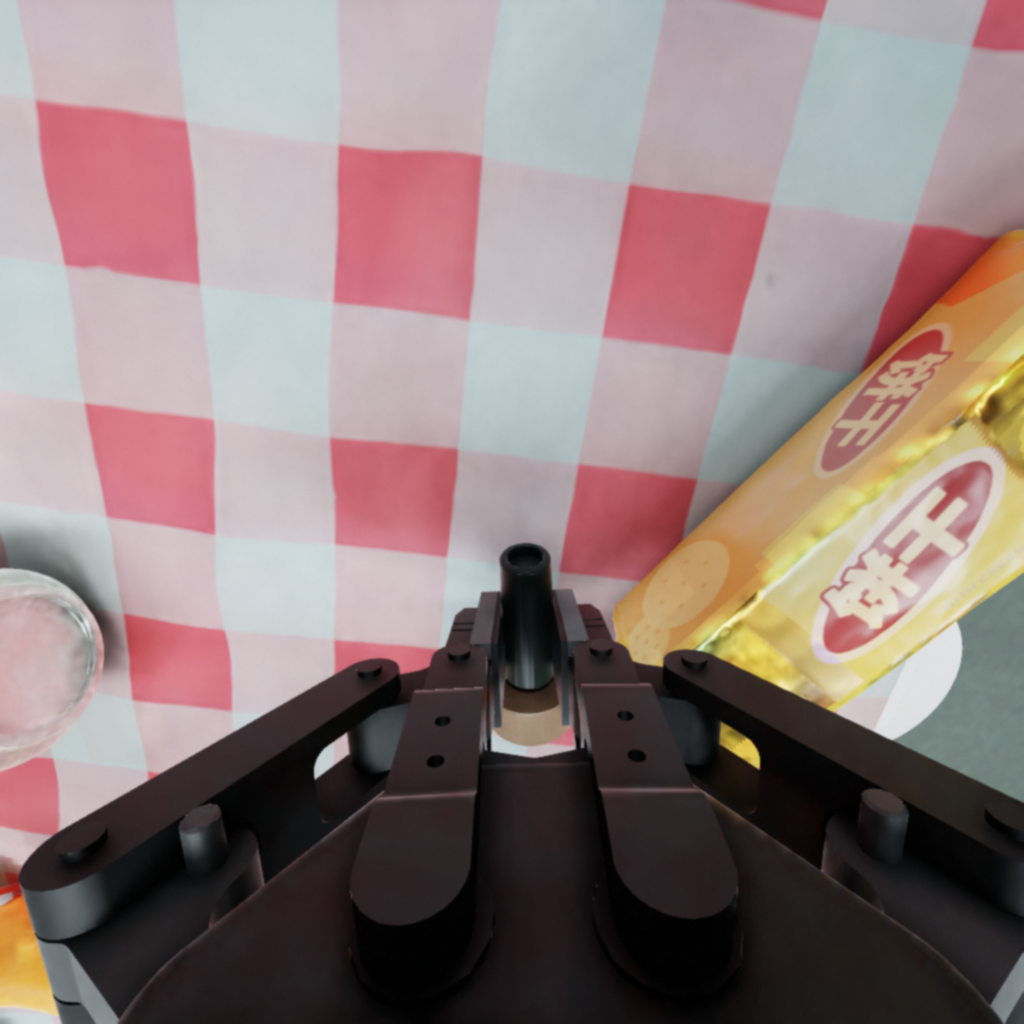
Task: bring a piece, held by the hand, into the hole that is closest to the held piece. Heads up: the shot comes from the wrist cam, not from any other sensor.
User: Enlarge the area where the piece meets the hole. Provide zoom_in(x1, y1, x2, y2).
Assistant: zoom_in(390, 490, 670, 770)
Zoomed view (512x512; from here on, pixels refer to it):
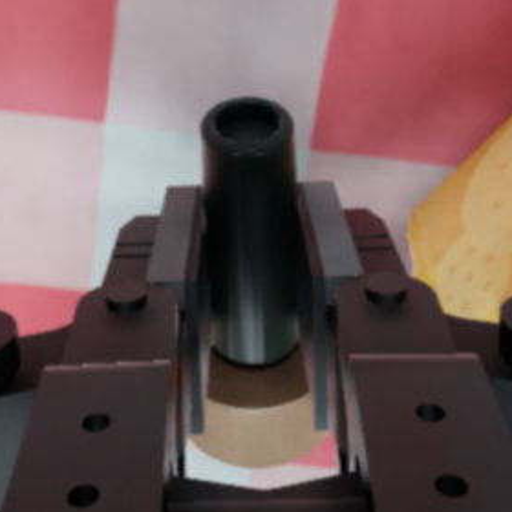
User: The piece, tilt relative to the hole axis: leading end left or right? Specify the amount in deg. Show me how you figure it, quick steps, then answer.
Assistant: Leading end at (254, 326)
30 mm back along its center line: (249, 192)
If it were straight, that would be at (249, 203)
The difference has a component of 1.1 px right
At about 6.54 px/mm, that's 1.1 / 6.54 = 0.2 mm
Its back end leans asin(0.2 / 30) = 0° that way
Answer: 0°
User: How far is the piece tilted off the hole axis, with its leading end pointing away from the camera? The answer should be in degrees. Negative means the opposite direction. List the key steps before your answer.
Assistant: If it were straight, the piece would be seen about 36° from end-on
It's seen about 41° from end-on
Its back end leans 41 - 36 = 5° away from the camera, so its leading end points towards the camera
Answer: -5
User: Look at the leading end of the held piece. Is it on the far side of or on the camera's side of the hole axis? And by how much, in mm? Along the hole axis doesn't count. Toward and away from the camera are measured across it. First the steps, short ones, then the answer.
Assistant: Leading end at (254, 326), hole at (253, 326)
Gap along the axis ≈ 6.4 mm
Pushed straight in, it lands at (255, 348)
Its miss has a component of 22.4 px towards the camera
Scale that way ≈ 4.82 px/mm
Offset = 22.4 / 4.82 = 4.6 mm
Answer: 4.6 mm to the camera's side
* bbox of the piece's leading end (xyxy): [207, 290, 301, 365]
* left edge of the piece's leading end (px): (207, 327)
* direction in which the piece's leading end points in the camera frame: [0.04, 0.85, 0.52]
